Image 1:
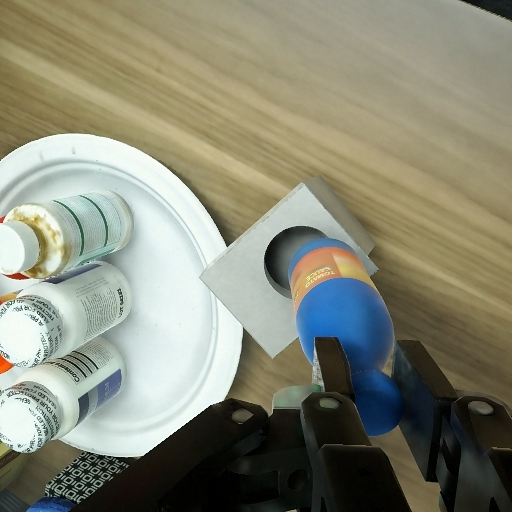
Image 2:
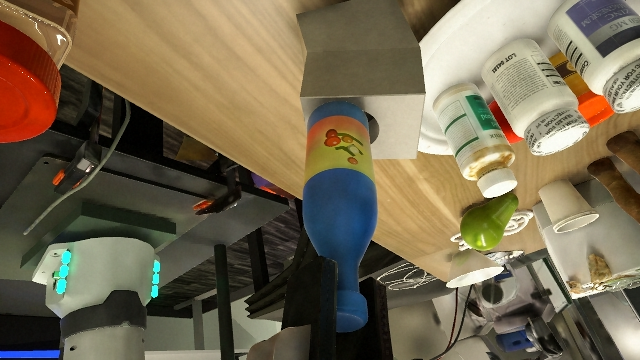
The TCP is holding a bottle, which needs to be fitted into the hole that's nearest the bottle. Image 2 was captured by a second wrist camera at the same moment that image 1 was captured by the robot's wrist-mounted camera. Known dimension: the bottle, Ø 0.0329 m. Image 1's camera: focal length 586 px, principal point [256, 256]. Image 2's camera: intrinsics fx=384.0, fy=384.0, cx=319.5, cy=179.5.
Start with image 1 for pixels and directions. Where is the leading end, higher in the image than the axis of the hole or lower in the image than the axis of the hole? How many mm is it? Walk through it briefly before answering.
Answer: Leading end at [325, 272], hole at [301, 263]
Gap along the axis ≈ 4.9 mm
Pushed straight in, it lands at [324, 270]
Its miss has a component of 7.2 px toward the bottom of the picture
Scale that way ≈ 2.21 px/mm
Offset = 7.2 / 2.21 = 3.3 mm
Answer: 3.3 mm lower
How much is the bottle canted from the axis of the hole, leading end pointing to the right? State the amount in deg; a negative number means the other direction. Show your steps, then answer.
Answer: Leading end at [325, 272]
50 mm back along its center line: [341, 319]
If it were straight, that would be at [336, 296]
The difference has a component of 5.8 px to the right
At about 2.82 px/mm, that's 5.8 / 2.82 = 2.1 mm
Its tail end leans asin(2.1 / 50) = 2° that way, so its leading end points to the left
Answer: -2
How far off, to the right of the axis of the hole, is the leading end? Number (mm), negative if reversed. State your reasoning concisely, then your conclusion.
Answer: Leading end at [325, 272], hole at [301, 263]
Gap along the axis ≈ 4.9 mm
Pushed straight in, it lands at [324, 270]
Its miss has a component of 22.8 px to the right
Scale that way ≈ 2.24 px/mm
Offset = 22.8 / 2.24 = 10.2 mm
Answer: +10.2
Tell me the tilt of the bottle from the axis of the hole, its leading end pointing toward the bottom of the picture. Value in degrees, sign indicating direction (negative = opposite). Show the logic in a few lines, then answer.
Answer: Leading end at [325, 272]
50 mm back along its center line: [341, 319]
If it were straight, that would be at [336, 296]
The difference has a component of 23.2 px toward the bottom of the picture
At about 2.74 px/mm, that's 23.2 / 2.74 = 8.5 mm
Its tail end leans asin(8.5 / 50) = 10° that way, so its leading end points toward the top of the picture
Answer: -10
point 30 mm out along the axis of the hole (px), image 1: [304, 275]
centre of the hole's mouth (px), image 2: [349, 130]
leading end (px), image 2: [337, 125]
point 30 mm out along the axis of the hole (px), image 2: [346, 173]
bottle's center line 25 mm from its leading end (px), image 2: [338, 156]
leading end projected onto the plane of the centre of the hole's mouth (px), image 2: [338, 118]
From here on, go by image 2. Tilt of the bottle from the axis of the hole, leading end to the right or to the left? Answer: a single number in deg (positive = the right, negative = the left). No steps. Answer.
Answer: -4
